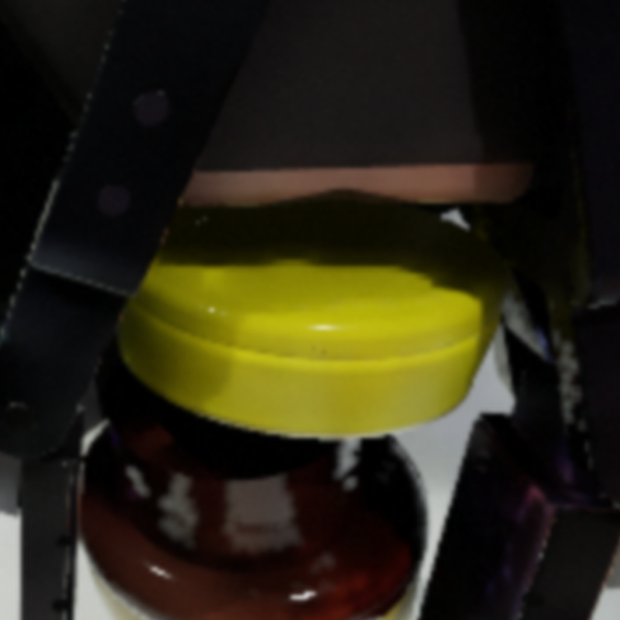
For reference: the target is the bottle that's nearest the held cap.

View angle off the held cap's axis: 61 deg
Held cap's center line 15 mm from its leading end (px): [301, 239]
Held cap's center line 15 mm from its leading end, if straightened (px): [278, 256]
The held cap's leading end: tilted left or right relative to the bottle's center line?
Left
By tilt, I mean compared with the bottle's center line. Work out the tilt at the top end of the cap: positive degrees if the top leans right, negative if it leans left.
+10°
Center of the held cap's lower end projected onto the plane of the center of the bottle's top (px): [281, 388]
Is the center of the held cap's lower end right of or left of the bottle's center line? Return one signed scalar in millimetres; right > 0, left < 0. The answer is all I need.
7
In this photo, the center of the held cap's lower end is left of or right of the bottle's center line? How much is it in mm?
Right, 7 mm
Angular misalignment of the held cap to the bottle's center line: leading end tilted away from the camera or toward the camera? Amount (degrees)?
Toward, 14 deg
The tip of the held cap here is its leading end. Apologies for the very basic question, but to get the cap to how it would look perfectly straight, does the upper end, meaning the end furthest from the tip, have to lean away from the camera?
No
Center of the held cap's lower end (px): [280, 346]
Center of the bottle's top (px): [224, 388]
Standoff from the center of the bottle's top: 8 mm
